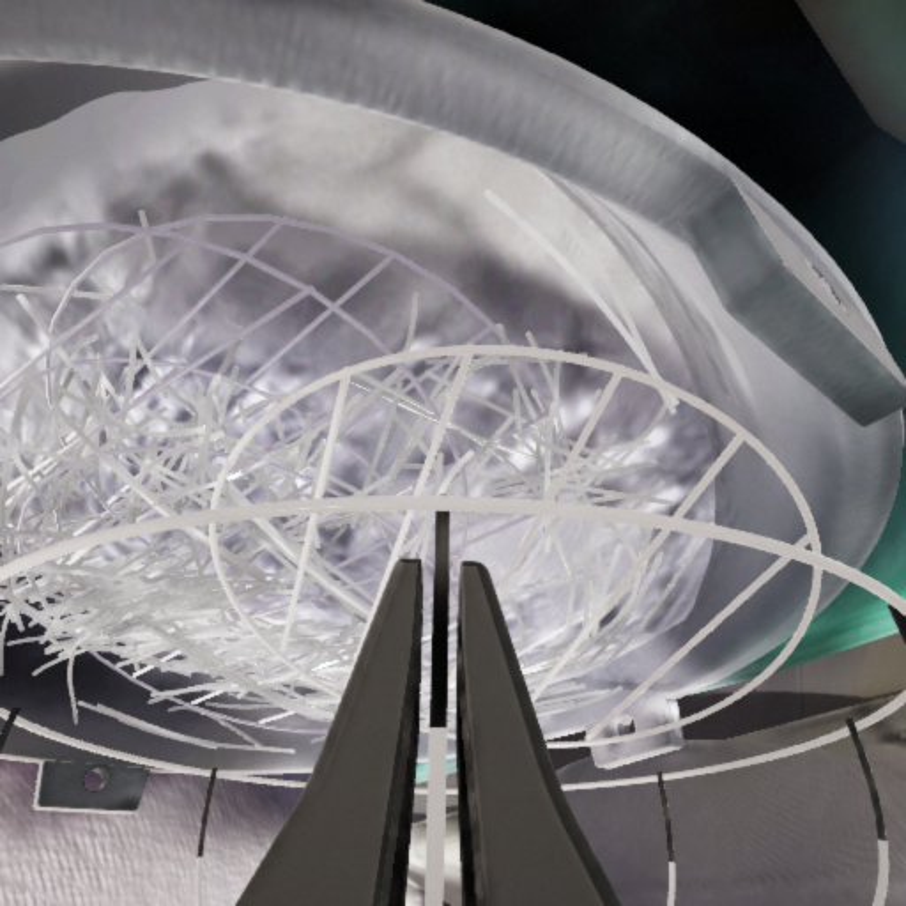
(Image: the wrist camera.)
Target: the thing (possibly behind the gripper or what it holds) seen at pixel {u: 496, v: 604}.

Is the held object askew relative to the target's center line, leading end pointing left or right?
left
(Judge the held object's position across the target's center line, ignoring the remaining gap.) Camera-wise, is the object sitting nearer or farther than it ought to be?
farther
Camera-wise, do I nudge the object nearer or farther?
nearer
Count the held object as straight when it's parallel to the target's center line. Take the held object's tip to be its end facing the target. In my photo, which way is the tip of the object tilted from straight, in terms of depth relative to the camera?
Toward the camera
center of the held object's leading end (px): [433, 714]
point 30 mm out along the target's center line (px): [487, 690]
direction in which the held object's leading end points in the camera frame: [0.01, -0.82, 0.58]
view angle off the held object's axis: 76.2°
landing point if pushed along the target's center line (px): [448, 620]
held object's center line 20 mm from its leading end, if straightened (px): [422, 784]
